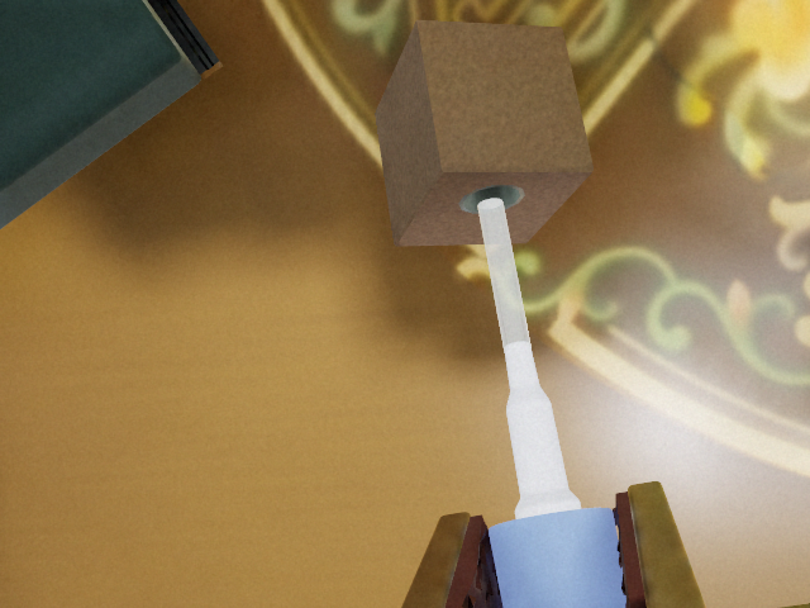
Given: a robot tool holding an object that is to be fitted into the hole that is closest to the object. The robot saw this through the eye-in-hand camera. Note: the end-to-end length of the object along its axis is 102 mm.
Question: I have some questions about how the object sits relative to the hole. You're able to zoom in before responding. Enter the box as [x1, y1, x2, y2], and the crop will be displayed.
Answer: [400, 140, 600, 340]
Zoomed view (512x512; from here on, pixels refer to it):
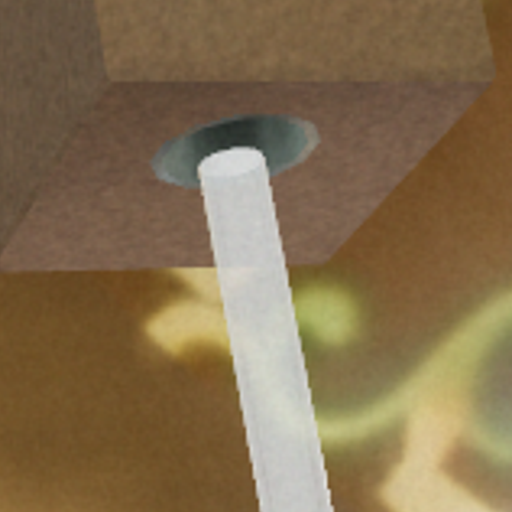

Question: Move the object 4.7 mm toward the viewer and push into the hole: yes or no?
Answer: No. That move goes the wrong way. Move the object 4.7 mm away from the viewer. Then push it straight in.
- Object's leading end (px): x=231, y=162
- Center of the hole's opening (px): x=235, y=151
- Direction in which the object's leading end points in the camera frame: [-0.14, -0.94, 0.31]
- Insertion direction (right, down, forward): [-0.14, -0.94, 0.32]
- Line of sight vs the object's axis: 66.8°
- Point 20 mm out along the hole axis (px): x=282, y=408
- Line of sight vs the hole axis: 66.1°
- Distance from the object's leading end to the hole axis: 4.7 mm
